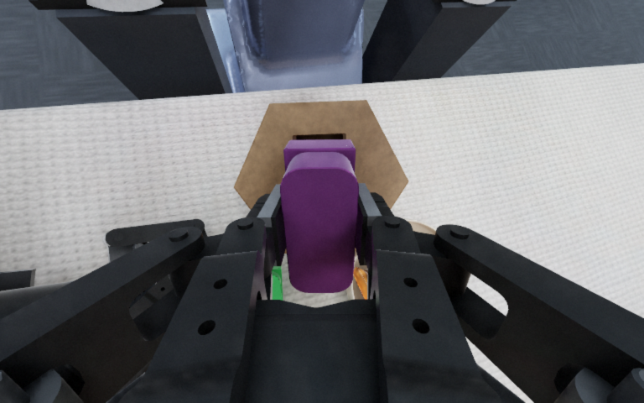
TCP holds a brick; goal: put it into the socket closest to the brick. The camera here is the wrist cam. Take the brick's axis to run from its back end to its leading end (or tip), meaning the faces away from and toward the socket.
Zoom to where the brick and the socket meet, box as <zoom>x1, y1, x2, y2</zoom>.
<zoom>230, 90, 430, 290</zoom>
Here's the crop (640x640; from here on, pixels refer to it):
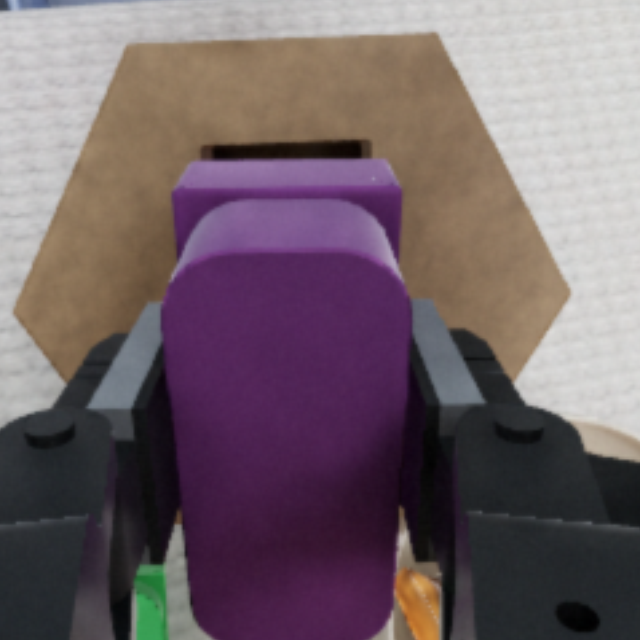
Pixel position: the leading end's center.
(291, 344)
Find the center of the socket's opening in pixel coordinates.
(291, 303)
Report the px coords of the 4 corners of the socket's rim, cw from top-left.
(199, 145), (372, 139), (372, 443), (220, 448)
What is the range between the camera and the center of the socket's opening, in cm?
15.6 cm
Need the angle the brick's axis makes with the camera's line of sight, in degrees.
25.5
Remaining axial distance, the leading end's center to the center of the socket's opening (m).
Unclear from nearly end-on: roughly 0.0220 to 0.0380 m. A look from the side would help.
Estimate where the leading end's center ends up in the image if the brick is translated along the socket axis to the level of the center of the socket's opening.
(291, 303)
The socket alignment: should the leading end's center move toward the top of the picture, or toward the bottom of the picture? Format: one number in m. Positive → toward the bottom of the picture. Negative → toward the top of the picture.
0.0001
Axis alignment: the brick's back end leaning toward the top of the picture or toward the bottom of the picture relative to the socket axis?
down
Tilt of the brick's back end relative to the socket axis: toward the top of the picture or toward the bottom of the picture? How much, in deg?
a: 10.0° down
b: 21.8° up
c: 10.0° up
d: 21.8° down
a
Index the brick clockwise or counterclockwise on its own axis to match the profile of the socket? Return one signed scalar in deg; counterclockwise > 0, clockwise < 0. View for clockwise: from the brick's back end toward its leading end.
1.2
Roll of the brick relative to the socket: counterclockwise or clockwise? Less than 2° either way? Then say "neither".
neither
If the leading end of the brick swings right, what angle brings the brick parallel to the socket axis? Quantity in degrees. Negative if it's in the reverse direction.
-0.3
